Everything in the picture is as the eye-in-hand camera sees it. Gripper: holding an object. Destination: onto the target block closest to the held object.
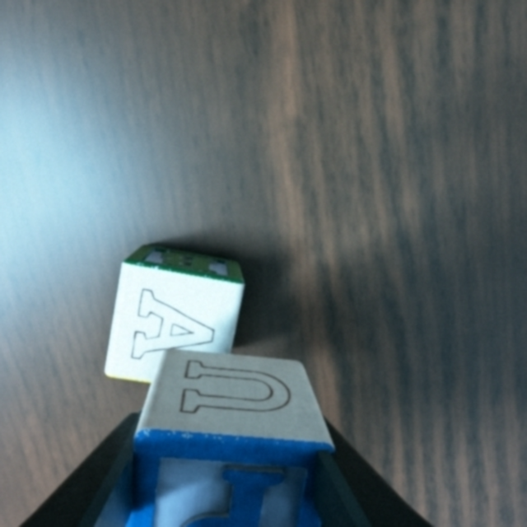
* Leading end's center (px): (225, 416)
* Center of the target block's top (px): (173, 329)
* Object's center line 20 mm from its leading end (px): (225, 479)
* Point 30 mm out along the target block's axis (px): (159, 381)
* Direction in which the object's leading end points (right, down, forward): [-0.08, -0.23, 0.97]
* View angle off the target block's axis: 19°
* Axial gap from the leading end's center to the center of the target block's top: 17.8 mm
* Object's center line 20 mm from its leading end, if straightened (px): (227, 473)
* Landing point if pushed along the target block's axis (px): (224, 381)

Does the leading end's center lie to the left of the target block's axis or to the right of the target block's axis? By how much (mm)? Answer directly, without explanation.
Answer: 13.8 mm right

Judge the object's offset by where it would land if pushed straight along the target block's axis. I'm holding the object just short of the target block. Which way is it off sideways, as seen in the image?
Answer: Right.

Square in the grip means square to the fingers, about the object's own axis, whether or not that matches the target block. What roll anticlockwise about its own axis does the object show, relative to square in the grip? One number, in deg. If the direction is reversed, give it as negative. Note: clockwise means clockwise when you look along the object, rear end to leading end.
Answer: -6

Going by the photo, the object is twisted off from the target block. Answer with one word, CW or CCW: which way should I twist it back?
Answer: CW

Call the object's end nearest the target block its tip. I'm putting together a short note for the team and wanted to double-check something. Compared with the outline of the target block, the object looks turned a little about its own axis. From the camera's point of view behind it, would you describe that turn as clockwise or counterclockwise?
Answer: Counterclockwise

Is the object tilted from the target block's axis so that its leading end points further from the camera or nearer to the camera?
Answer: Nearer

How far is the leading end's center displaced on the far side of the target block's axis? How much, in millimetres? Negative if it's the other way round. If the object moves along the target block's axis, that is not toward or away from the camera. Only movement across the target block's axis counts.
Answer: 12.9

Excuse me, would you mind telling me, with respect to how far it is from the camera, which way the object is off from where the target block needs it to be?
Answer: Too far from the camera
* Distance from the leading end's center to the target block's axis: 18.9 mm
